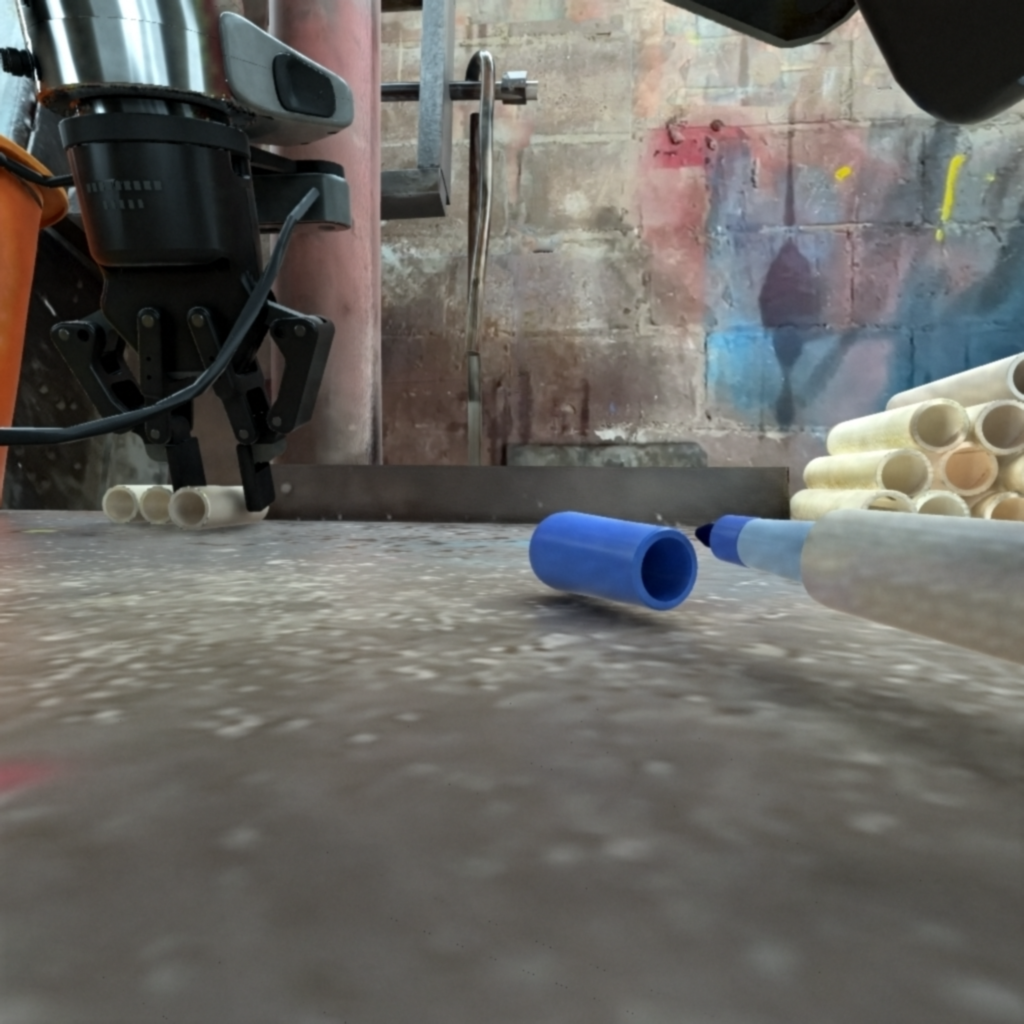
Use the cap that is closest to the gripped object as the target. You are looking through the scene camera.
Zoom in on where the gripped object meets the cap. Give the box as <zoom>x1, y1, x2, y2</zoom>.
<zoom>590, 400, 840, 650</zoom>
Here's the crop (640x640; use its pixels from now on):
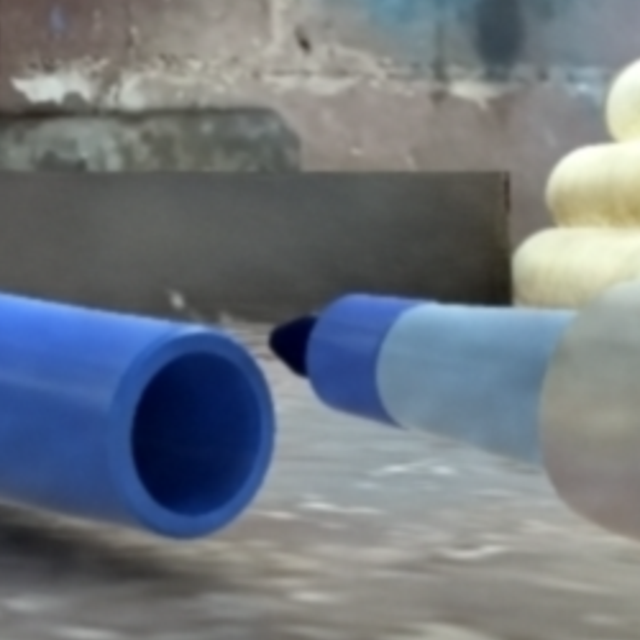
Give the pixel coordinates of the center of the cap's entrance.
[197, 433]
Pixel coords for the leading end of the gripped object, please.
[276, 339]
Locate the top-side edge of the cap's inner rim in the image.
[208, 351]
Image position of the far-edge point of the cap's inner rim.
[260, 441]
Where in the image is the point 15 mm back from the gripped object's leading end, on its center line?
[448, 371]
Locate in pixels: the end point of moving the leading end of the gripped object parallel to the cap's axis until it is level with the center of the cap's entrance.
[240, 336]
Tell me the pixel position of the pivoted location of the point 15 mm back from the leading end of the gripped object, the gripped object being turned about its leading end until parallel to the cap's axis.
[454, 357]
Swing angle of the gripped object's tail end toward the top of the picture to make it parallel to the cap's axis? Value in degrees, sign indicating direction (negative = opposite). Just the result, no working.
3
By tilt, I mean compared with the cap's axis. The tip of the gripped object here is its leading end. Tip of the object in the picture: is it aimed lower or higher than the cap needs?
higher
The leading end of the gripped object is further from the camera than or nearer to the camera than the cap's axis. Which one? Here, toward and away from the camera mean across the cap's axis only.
further
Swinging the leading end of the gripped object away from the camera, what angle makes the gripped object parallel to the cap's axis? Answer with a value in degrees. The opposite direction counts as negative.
-1
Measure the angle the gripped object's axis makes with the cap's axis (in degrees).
4
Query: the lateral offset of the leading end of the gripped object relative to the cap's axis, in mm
7.6
